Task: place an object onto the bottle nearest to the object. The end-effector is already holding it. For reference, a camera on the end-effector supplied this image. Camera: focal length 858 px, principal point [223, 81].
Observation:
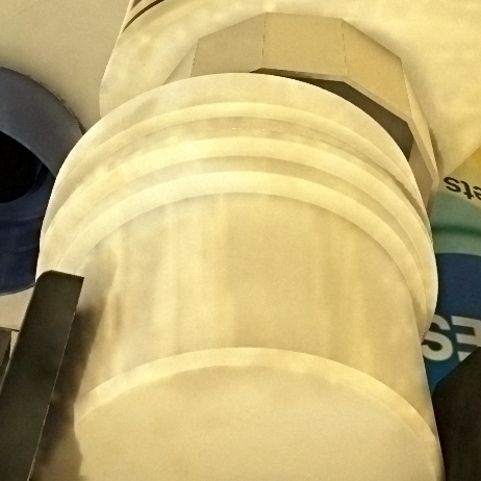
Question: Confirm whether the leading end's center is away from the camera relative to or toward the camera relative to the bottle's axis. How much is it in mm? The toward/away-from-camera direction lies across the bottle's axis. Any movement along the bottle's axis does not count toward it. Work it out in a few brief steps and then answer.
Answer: Leading end at [234, 224], bottle at [287, 195]
Gap along the axis ≈ 13.1 mm
Pushed straight on, it lands at [239, 184]
Its miss has a component of 7.4 px toward the camera
Scale that way ≈ 3.61 px/mm
Offset = 7.4 / 3.61 = 2.0 mm
Answer: toward, 2.0 mm
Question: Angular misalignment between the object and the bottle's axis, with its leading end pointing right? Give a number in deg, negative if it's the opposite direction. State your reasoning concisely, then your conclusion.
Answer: Leading end at [234, 224]
50 mm back along its center line: [237, 429]
If it were straight, that would be at [211, 438]
The difference has a component of 25.3 px right
At about 6.49 px/mm, that's 25.3 / 6.49 = 3.9 mm
Its tail end leans asin(3.9 / 50) = 4° that way, so its leading end points left
Answer: -4
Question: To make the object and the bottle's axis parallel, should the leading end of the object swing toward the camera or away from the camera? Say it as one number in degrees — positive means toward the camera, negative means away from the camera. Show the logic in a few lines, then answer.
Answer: Leading end at [234, 224]
50 mm back along its center line: [237, 429]
If it were straight, that would be at [211, 438]
The difference has a component of 10.0 px toward the camera
At about 4.13 px/mm, that's 10.0 / 4.13 = 2.4 mm
Its tail end leans asin(2.4 / 50) = 3° that way, so its leading end points away from the camera
Answer: 3
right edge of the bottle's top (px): [437, 207]
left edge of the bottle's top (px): [139, 184]
